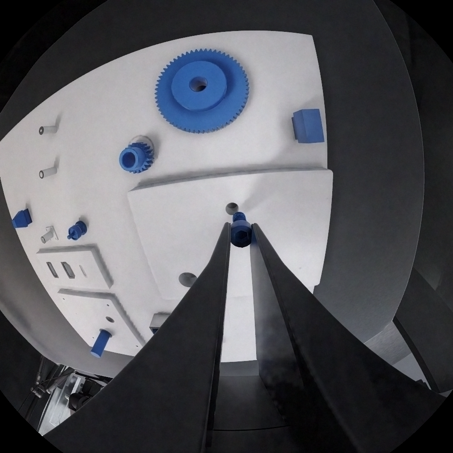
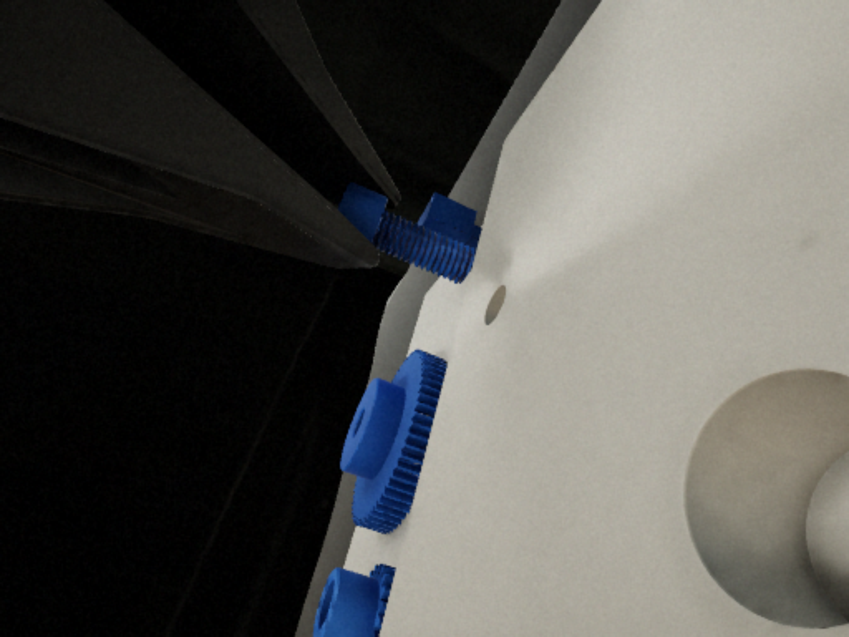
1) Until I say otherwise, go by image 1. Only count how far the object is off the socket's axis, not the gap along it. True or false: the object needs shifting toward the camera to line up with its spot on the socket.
True
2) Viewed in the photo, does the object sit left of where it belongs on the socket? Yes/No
No
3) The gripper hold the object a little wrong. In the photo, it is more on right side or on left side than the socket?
Right side
